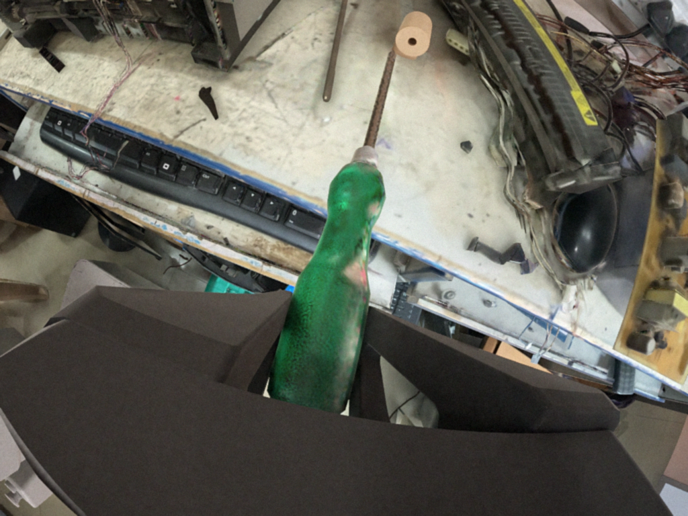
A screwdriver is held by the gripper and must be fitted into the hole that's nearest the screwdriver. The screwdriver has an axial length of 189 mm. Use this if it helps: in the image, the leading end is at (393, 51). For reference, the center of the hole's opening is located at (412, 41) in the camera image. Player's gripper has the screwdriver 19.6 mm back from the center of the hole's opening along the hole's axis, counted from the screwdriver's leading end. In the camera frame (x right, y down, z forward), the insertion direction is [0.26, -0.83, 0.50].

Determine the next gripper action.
Tilt the screwdriver's rear end 4° to the left and 5° toward the viewer, pivoting on its leading end. Shift the screwdriver 9 mm to the right and 3 mm toward the viewer. Then push it straight in.
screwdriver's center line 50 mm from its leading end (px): (382, 95)
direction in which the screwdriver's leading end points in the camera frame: [0.21, -0.89, 0.41]
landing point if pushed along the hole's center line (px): (397, 41)
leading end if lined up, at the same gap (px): (409, 51)
